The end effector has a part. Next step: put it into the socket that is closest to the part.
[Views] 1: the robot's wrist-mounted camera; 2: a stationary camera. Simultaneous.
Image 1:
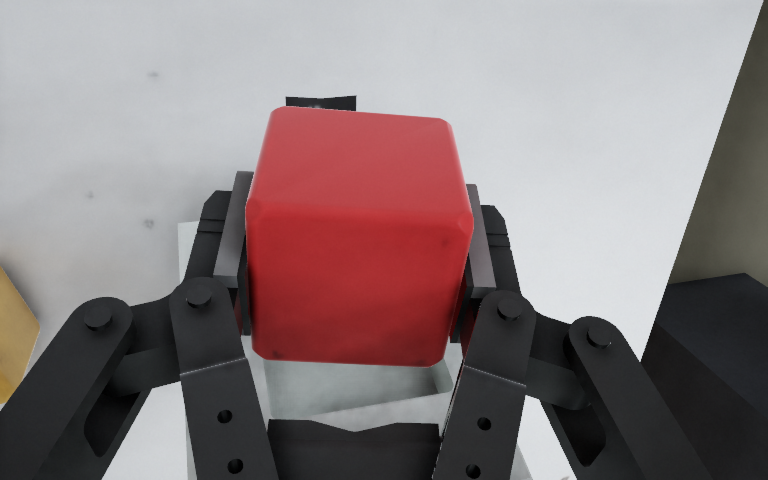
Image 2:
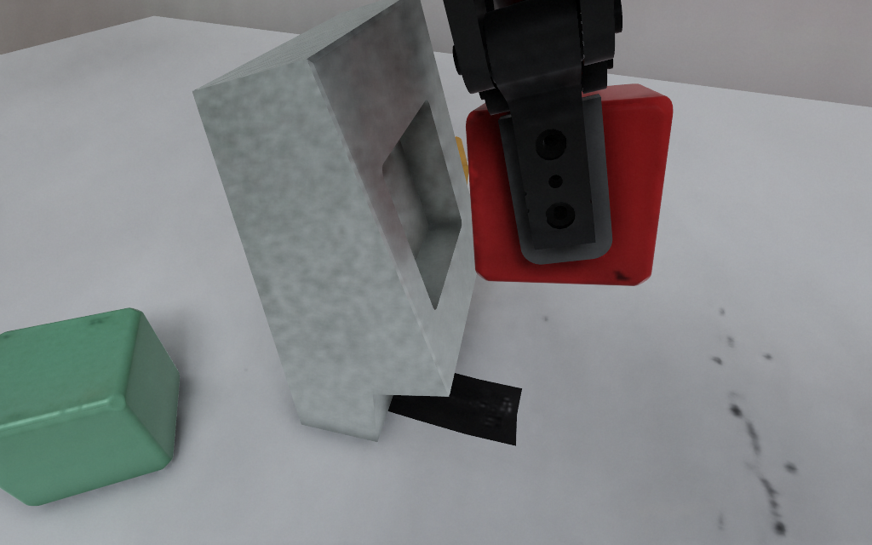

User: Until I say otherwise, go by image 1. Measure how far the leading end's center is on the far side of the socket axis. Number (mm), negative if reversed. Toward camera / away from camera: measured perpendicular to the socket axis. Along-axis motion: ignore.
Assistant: -4.0
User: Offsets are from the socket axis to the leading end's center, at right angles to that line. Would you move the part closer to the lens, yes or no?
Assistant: No
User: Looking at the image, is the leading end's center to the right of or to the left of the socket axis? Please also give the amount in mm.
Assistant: left, 0.4 mm
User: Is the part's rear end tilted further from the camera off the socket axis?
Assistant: yes
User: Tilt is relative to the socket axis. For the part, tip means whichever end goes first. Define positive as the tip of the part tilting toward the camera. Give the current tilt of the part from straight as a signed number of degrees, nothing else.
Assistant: 7
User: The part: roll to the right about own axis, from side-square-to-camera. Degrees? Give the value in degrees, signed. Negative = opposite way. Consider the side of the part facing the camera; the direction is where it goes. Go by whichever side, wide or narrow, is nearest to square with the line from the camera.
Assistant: +2
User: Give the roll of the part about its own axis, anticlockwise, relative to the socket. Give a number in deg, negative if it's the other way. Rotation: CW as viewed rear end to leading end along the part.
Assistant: -14
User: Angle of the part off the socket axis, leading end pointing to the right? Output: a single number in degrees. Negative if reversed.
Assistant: +1
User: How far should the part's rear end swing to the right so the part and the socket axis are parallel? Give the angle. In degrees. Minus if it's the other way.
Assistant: +1
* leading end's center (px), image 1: (349, 301)
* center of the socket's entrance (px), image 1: (347, 330)
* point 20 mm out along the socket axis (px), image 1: (352, 287)
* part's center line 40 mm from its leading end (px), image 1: (360, 181)
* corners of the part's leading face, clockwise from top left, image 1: (273, 244), (427, 253), (441, 371), (251, 363)
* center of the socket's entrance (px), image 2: (431, 202)
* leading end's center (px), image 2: (483, 182)
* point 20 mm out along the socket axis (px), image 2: (489, 194)
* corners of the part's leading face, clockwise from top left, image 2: (462, 113), (491, 96), (496, 226), (474, 282)
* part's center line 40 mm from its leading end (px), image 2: (618, 178)
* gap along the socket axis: 18.5 mm
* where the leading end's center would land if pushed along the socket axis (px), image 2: (429, 190)
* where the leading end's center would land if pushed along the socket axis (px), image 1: (345, 341)
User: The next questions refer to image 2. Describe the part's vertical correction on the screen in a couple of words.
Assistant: Move it down
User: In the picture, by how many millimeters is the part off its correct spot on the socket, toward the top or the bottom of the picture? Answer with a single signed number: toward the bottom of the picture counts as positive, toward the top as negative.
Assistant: -4.0 mm
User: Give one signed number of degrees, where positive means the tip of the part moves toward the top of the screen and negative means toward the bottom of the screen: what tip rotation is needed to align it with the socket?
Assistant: -6
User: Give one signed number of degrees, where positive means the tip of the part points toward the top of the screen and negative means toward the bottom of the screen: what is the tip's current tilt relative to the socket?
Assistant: 6
